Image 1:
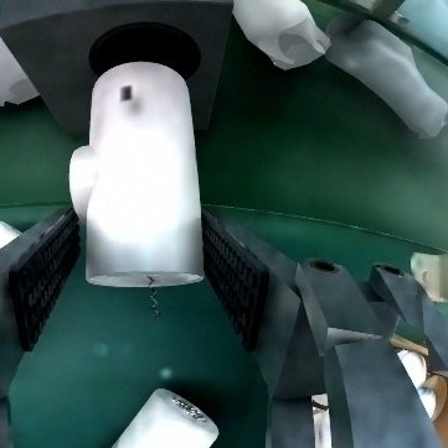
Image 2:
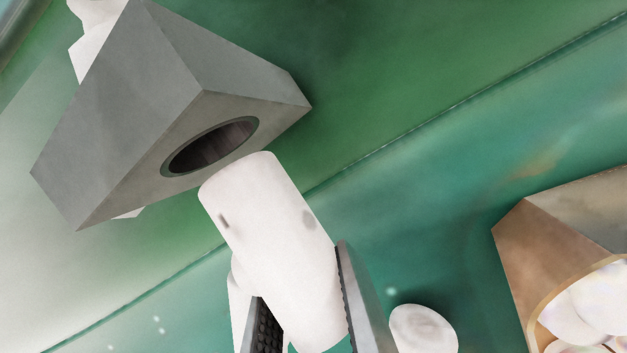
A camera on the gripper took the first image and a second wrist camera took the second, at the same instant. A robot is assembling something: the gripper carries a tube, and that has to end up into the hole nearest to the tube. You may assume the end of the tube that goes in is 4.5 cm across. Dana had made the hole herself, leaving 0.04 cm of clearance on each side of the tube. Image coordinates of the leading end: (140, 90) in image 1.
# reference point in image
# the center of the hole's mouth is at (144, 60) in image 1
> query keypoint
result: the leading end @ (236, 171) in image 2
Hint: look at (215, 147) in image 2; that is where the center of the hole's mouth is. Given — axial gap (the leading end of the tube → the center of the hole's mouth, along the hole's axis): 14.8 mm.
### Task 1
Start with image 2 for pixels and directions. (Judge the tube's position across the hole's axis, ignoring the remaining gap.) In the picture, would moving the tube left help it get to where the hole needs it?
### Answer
Yes

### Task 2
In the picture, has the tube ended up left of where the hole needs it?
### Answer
No

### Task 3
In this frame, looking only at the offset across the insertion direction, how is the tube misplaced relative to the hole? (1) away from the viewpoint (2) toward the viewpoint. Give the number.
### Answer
1

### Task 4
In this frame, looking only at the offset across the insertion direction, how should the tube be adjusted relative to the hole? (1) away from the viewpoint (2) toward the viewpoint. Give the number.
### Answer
2

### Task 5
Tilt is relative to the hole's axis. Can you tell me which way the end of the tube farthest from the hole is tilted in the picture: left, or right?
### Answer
Left

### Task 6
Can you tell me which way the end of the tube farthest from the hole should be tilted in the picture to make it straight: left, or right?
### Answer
Right

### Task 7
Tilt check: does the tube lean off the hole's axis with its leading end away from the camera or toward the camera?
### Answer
away
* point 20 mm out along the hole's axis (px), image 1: (145, 91)
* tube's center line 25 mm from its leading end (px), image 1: (141, 131)
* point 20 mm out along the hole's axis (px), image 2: (238, 180)
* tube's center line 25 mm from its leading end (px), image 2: (261, 210)
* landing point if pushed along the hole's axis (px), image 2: (220, 149)
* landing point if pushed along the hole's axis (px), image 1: (139, 68)
